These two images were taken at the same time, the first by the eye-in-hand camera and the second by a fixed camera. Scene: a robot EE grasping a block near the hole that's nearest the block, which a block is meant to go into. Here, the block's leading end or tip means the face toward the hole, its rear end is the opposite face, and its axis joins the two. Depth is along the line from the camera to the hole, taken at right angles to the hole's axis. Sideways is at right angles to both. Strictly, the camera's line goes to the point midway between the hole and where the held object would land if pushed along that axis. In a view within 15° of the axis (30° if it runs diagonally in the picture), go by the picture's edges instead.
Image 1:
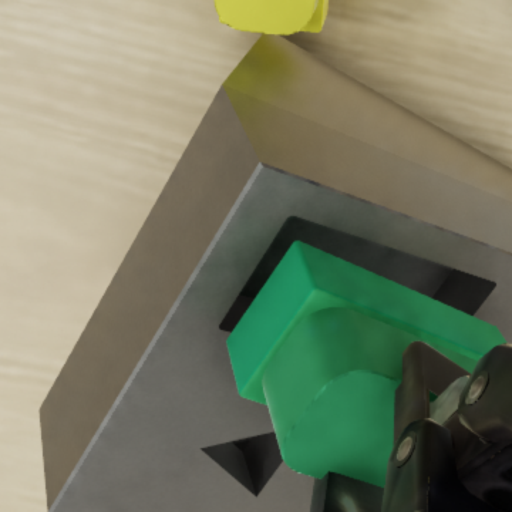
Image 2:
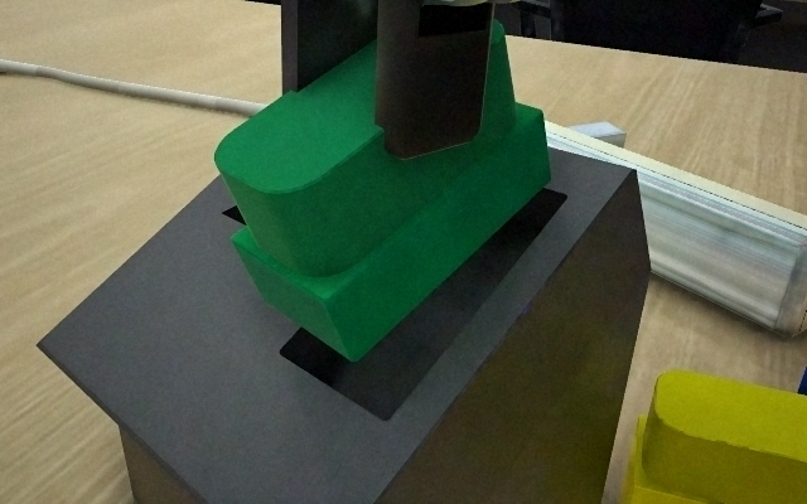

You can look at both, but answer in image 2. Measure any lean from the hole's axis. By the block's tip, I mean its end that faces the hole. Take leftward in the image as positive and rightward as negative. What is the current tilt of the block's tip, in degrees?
6°
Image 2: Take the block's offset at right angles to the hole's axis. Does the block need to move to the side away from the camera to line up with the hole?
No
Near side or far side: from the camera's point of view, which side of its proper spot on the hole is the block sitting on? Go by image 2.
Far side
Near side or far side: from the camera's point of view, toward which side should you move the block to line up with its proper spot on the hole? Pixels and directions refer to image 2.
Near side
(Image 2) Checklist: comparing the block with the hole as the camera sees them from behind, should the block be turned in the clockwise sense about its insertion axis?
No
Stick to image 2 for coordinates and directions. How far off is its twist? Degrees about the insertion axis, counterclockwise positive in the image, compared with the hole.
-3
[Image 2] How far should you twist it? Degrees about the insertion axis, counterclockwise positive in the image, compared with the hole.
+3
